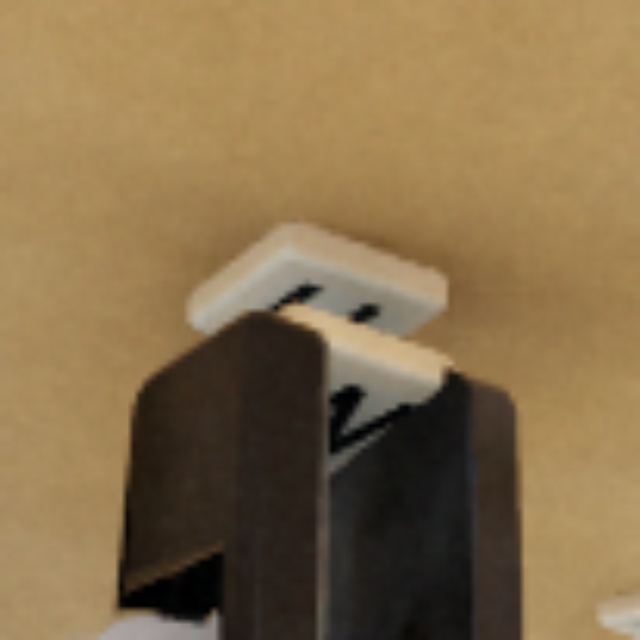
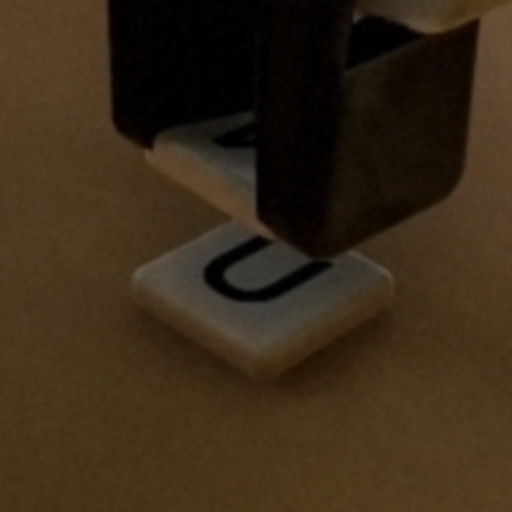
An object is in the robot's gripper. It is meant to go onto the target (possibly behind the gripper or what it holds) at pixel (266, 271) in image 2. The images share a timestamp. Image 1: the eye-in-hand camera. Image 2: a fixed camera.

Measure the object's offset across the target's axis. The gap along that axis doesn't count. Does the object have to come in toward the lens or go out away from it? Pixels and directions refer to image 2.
in
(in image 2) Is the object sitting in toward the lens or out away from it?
out
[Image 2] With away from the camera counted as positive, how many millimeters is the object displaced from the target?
3.5 mm
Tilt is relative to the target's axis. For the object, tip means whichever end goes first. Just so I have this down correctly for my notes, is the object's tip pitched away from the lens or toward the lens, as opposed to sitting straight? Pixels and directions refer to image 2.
Toward
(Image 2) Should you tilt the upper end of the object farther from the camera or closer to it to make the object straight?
closer
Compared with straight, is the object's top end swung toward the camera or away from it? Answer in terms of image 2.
The top end is swung away from the camera.
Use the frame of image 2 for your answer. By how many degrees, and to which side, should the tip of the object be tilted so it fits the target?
9° to the right
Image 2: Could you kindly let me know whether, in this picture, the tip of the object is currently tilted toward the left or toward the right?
The tip is tilted toward the left.
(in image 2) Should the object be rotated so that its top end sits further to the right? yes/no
no
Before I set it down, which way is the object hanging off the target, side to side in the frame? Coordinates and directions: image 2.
Right
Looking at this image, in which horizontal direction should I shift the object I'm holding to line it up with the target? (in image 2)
To the left.
